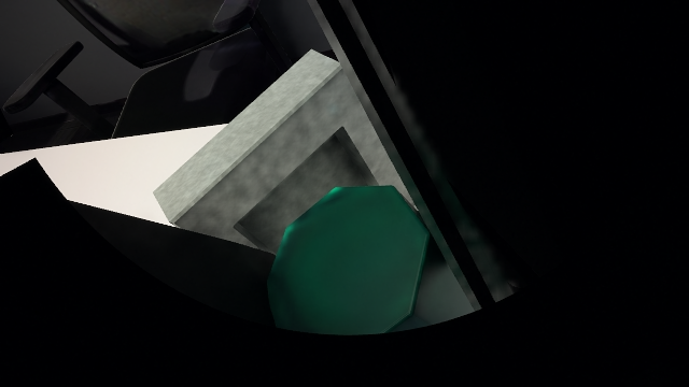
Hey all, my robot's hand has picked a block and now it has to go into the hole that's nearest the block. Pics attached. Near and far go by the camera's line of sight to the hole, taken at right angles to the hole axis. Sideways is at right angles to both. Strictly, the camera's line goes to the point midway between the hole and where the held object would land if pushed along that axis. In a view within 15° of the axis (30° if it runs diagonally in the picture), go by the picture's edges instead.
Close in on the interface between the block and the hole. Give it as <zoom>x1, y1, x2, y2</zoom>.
<zoom>100, 7, 480, 387</zoom>
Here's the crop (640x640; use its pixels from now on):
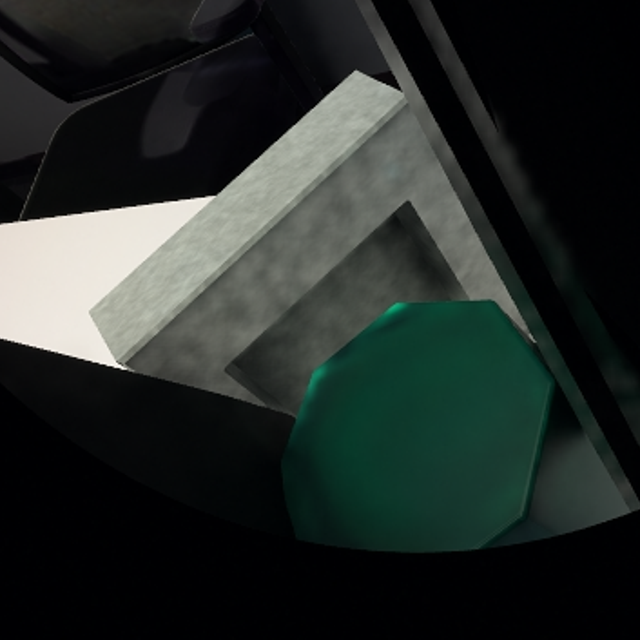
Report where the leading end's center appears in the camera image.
[427, 390]
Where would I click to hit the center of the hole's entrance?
[376, 349]
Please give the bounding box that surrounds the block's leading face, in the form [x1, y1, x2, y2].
[304, 293, 525, 463]
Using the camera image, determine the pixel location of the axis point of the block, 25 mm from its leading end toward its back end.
[497, 518]
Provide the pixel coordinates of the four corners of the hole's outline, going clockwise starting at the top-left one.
[222, 370], [407, 196], [491, 333], [351, 472]
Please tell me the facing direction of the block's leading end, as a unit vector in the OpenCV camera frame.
[-0.37, -0.62, 0.69]
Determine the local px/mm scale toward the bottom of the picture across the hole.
5.7
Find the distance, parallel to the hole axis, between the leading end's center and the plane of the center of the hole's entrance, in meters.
0.014 m
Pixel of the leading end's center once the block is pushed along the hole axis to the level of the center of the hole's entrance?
[378, 344]
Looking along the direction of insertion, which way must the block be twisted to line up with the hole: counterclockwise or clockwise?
clockwise
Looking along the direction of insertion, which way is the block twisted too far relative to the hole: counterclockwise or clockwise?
counterclockwise
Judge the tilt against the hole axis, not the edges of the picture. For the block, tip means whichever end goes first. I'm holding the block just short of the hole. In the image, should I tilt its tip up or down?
Down
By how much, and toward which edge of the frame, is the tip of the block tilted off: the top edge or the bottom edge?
14° toward the top edge
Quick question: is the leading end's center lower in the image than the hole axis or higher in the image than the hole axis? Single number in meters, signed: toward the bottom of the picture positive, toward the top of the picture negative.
-0.001
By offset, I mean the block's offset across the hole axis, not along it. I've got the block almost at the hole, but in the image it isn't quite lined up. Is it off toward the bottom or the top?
top
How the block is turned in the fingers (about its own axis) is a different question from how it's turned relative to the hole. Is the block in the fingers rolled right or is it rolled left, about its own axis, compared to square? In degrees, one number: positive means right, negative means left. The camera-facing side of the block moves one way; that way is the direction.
-8
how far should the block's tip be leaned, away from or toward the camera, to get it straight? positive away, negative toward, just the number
-3°
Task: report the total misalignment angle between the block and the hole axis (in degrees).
14°
